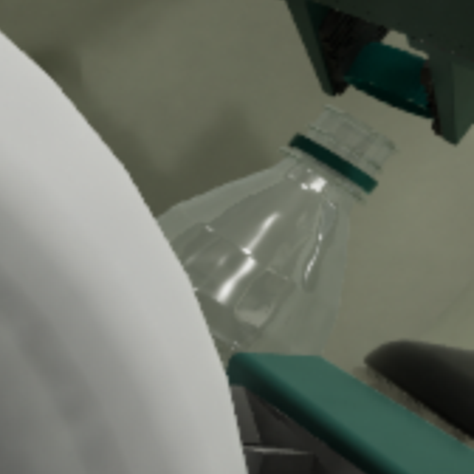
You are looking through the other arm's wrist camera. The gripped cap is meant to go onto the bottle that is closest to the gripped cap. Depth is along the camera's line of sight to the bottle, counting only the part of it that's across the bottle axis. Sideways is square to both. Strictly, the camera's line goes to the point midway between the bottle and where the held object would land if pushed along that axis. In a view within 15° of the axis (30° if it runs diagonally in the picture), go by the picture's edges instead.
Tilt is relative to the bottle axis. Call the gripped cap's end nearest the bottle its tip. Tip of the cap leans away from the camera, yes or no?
No
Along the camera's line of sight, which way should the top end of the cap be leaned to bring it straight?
Toward the camera
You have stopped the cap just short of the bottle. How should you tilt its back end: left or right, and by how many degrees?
Right, 7°
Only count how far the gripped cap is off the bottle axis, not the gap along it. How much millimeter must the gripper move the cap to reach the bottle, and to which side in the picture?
1.5 mm to the left
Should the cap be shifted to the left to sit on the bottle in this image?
Yes
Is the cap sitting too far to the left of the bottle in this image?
No
